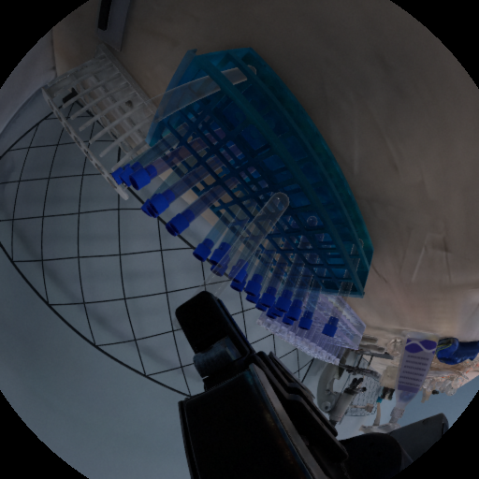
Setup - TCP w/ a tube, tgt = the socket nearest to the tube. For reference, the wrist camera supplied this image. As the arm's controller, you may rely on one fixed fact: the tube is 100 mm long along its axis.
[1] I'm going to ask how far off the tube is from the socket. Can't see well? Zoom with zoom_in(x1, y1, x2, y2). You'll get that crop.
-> zoom_in(220, 130, 340, 250)
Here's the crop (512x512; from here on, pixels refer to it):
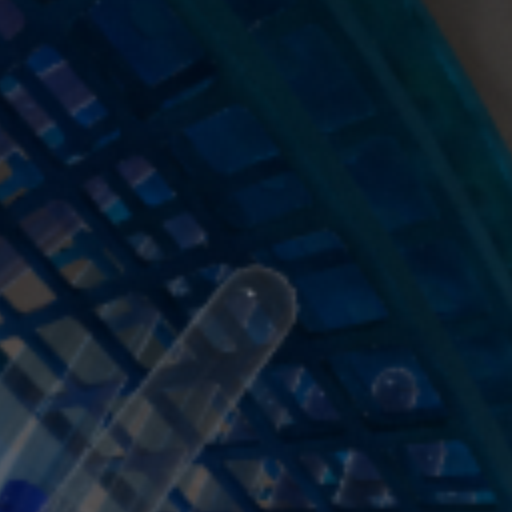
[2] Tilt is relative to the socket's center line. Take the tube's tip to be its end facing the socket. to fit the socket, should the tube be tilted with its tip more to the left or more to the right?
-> left
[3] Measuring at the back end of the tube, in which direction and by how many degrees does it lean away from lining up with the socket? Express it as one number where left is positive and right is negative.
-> +5°
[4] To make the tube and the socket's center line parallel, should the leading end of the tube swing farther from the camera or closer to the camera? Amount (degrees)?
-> Farther, 10 degrees
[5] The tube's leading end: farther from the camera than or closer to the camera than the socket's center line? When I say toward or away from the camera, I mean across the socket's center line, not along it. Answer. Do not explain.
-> Closer
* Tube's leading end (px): (277, 279)
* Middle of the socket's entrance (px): (317, 289)
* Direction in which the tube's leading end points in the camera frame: [0.61, -0.76, 0.24]
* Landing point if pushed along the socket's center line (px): (291, 255)
